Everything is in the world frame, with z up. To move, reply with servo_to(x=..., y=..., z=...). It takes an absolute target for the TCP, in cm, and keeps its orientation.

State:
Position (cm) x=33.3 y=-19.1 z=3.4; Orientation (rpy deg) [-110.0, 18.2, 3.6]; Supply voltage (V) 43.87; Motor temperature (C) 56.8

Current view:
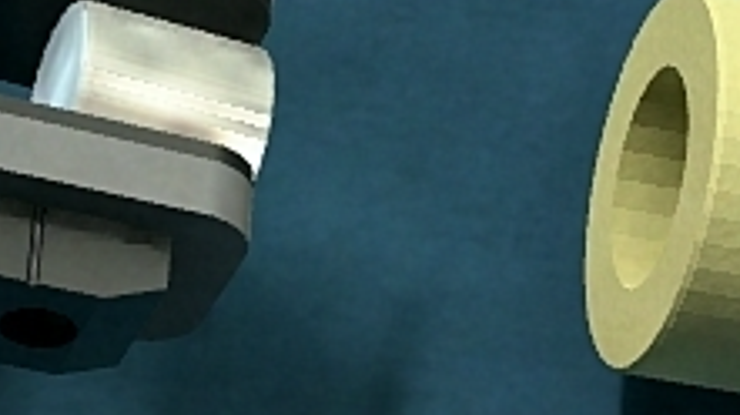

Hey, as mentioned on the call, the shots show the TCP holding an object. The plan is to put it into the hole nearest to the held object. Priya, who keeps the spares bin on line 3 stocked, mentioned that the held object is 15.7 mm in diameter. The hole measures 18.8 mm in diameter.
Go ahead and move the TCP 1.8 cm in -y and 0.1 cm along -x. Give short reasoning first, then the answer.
Now at x=33.3 y=-19.1 z=3.4
Move by x=-0.1 y=-1.8 z=0.0
x: 33.3 - 0.1 = 33.2
y: -19.1 - 1.8 = -20.9
z: 3.4 + 0.0 = 3.4
Answer: servo_to(x=33.2, y=-20.9, z=3.4)
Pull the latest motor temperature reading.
56.8 C
